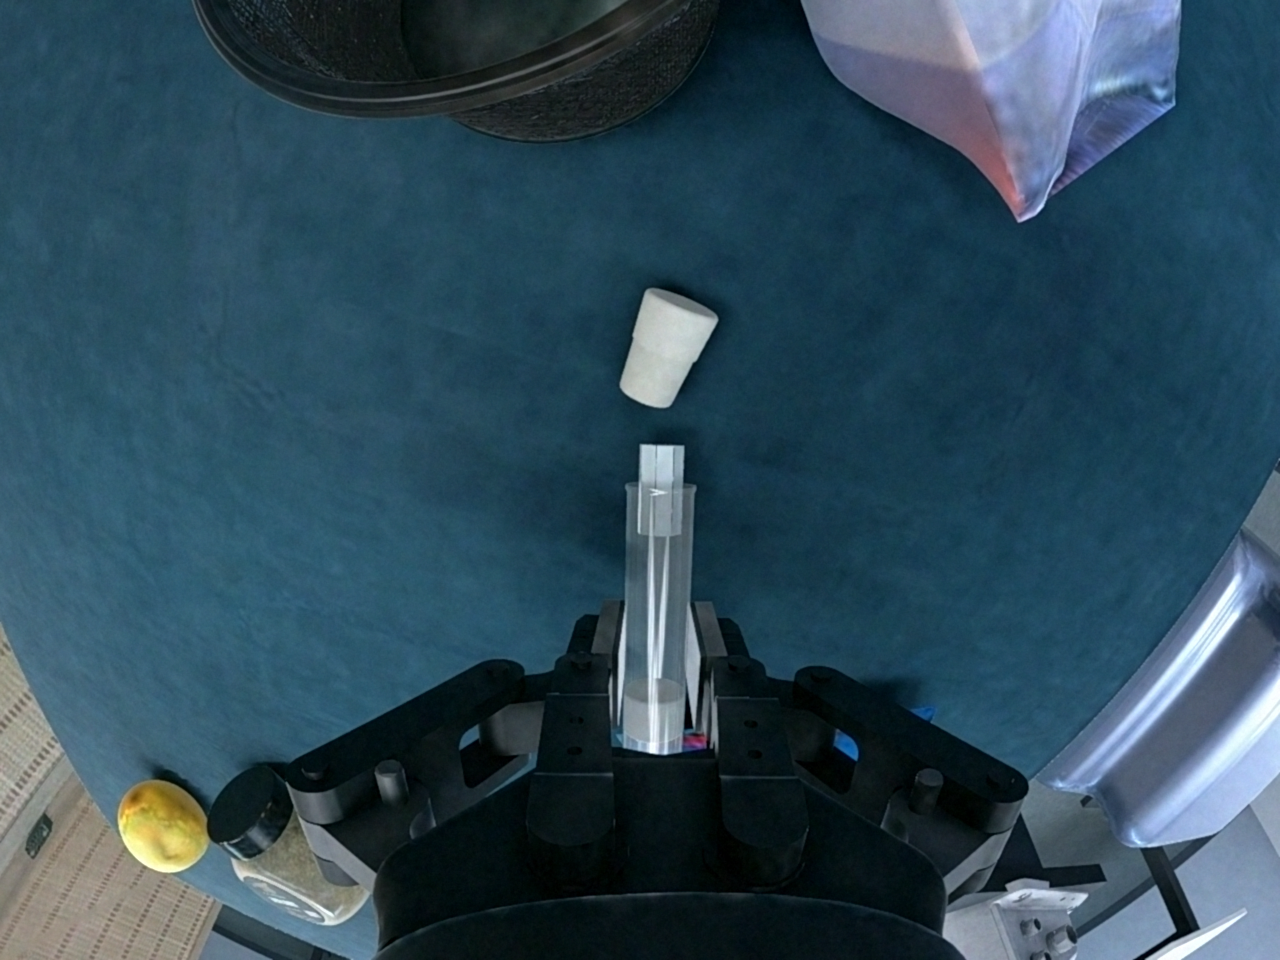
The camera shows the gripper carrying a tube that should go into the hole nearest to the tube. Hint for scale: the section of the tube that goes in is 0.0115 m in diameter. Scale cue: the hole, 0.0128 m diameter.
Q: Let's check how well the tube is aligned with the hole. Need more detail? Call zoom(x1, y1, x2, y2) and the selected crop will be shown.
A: zoom(540, 350, 800, 610)
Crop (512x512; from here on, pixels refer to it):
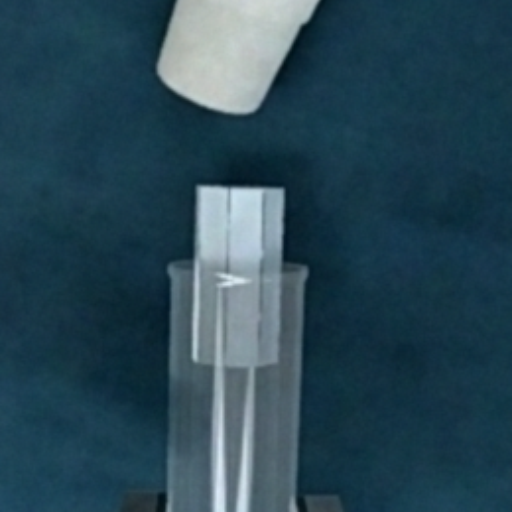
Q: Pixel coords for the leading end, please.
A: [239, 187]
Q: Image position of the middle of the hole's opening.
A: [206, 89]
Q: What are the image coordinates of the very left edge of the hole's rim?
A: [162, 70]
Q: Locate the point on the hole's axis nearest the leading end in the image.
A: [176, 163]
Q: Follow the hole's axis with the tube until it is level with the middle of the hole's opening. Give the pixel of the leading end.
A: [271, 113]
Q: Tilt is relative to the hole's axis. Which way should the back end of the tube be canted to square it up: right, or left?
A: It should be canted left.
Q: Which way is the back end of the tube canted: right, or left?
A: It's canted right.
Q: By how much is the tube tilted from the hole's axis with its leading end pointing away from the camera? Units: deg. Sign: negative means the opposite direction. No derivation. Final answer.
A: 21
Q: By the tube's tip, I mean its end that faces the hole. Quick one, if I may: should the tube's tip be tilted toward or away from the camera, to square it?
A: Toward
